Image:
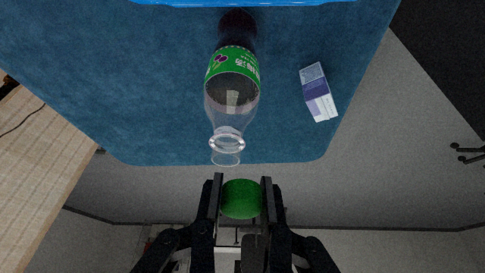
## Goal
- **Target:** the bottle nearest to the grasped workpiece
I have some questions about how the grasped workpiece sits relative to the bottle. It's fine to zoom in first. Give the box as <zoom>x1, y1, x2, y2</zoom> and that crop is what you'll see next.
<zoom>180, 130, 310, 260</zoom>
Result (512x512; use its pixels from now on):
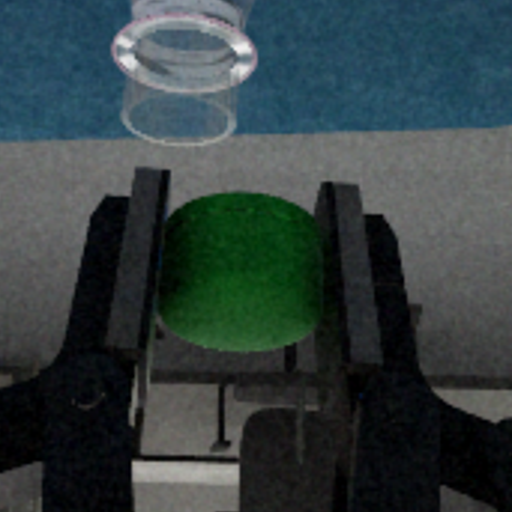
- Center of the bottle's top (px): (178, 121)
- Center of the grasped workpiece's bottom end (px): (242, 236)
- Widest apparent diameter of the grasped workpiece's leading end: 158 px
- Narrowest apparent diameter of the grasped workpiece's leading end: 84 px
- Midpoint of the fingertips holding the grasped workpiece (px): (242, 228)
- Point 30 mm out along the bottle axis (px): (165, 258)
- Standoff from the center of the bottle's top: 25.8 mm
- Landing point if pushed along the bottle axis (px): (246, 118)
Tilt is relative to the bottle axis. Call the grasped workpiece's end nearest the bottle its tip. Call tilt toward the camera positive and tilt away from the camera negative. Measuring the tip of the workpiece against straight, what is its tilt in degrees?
-11°
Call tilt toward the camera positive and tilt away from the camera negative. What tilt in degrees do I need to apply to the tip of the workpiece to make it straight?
+11°
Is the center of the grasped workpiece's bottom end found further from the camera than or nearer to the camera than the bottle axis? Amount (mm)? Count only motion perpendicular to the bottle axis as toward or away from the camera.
3.1 mm nearer
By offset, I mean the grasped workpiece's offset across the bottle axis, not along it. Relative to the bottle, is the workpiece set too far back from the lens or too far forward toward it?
Too far forward toward the lens, 3.1 mm.
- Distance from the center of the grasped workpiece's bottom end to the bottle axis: 14.9 mm
